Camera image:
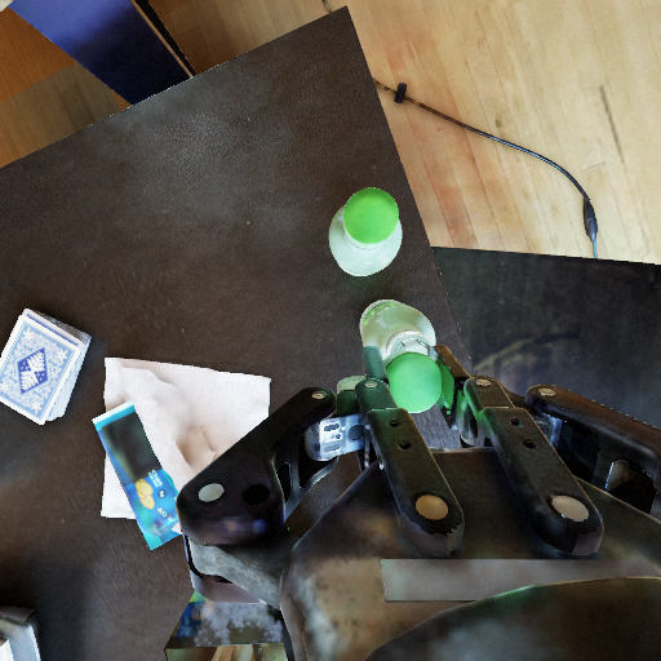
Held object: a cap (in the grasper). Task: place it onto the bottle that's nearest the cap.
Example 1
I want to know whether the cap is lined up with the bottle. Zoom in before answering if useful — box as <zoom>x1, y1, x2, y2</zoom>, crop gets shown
<zoom>340, 290, 480, 430</zoom>
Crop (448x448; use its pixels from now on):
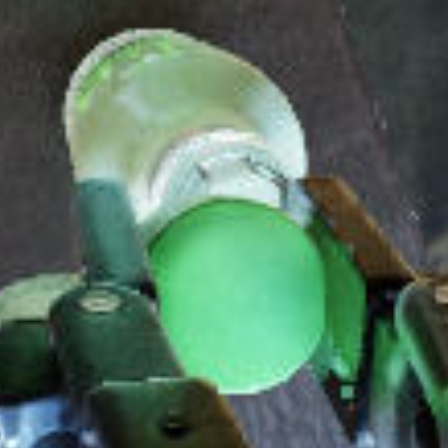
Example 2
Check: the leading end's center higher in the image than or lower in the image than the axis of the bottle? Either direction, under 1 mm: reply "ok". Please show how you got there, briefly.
Leading end at [206, 282], bottle at [246, 231]
Gap along the axis ≈ 10.0 mm
Pushed straight on, it lands at [197, 265]
Its miss has a component of 34.8 px down in the image
Scale that way ≈ 6.45 px/mm
Offset = 34.8 / 6.45 = 5.4 mm
Answer: Lower
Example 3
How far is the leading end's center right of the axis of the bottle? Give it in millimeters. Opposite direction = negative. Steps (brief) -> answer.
Leading end at [206, 282], bottle at [246, 231]
Gap along the axis ≈ 10.0 mm
Pushed straight on, it lands at [197, 265]
Its miss has a component of 48.7 px left
Scale that way ≈ 6.59 px/mm
Offset = 48.7 / 6.59 = 7.4 mm
Answer: -7.4
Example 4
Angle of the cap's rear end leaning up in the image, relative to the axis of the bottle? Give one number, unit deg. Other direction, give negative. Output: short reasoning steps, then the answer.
Leading end at [206, 282]
10 mm back along its center line: [220, 289]
If it were straight, that would be at [217, 301]
The difference has a component of 11.8 px up in the image
At about 7.2 px/mm, that's 11.8 / 7.2 = 1.6 mm
Its rear end leans asin(1.6 / 10) = 9° that way, so its leading end points down in the image
Answer: 9
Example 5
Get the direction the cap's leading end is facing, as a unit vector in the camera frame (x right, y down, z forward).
[0.01, 0.04, 1.00]
